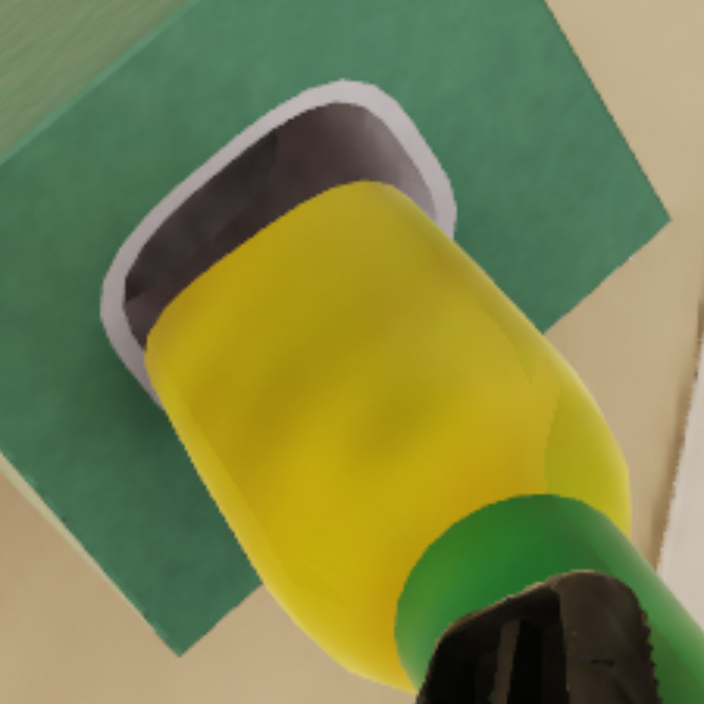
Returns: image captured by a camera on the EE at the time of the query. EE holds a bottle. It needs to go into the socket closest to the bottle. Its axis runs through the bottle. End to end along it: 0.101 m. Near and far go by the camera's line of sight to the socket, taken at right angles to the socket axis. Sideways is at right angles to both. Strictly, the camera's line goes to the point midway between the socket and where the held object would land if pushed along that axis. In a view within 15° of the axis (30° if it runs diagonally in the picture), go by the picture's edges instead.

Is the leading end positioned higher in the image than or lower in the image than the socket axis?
Lower

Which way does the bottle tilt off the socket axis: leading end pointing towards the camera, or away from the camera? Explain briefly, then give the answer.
Leading end at (297, 314)
50 mm back along its center line: (491, 574)
If it were straight, that would be at (584, 497)
The difference has a component of 31.9 px towards the camera
At about 10.9 px/mm, that's 31.9 / 10.9 = 2.9 mm
Its tail end leans asin(2.9 / 50) = 3° that way, so its leading end points away from the camera
Answer: Away

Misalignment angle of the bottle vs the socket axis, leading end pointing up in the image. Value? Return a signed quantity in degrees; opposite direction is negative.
+10

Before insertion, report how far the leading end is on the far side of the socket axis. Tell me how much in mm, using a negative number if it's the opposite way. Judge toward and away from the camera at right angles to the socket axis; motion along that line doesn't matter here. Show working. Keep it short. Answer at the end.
Leading end at (297, 314), socket at (284, 260)
Gap along the axis ≈ 8.3 mm
Pushed straight in, it lands at (260, 290)
Its miss has a component of 4.1 px towards the camera
Scale that way ≈ 9.37 px/mm
Offset = 4.1 / 9.37 = 0.4 mm
Answer: -0.4
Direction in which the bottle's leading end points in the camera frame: [-0.33, -0.44, 0.84]
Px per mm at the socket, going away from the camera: 9.4
